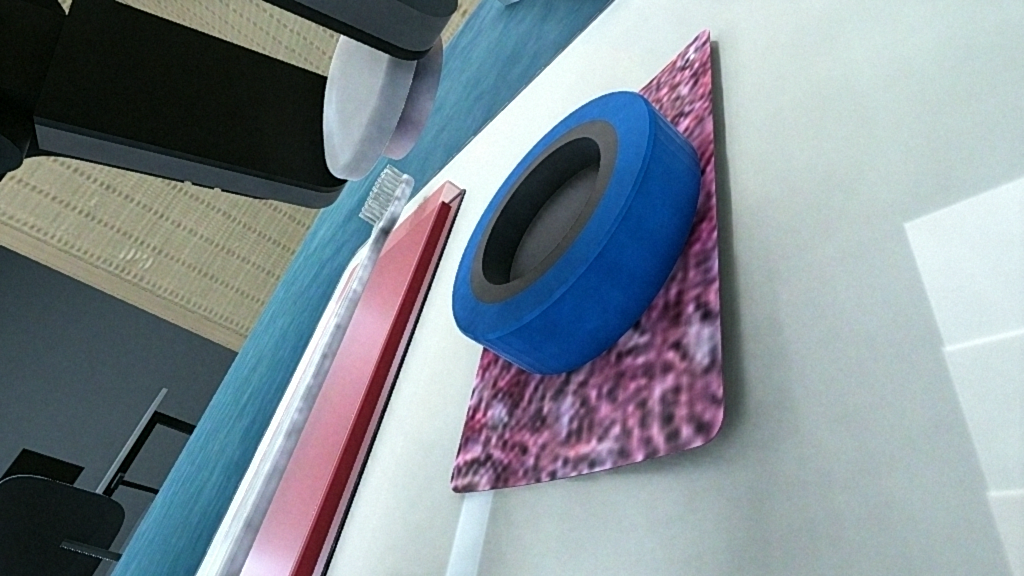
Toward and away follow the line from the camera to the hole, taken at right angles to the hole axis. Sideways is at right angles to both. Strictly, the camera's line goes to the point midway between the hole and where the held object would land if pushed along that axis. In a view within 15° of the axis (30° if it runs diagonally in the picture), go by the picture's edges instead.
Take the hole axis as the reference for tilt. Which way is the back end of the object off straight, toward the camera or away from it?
Toward the camera, by 13°.
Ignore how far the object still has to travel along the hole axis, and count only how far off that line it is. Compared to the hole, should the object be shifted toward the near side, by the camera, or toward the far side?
Toward the far side, 2.1 mm.
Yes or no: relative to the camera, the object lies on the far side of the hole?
No
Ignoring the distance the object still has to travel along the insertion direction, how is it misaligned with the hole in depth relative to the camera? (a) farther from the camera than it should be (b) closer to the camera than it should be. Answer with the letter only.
b
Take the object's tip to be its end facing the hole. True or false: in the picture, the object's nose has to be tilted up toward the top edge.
False
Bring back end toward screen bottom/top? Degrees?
Toward screen top, 15°
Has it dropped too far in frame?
No
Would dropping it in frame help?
Yes
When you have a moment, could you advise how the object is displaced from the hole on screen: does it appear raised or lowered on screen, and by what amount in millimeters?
Raised, 2.4 mm
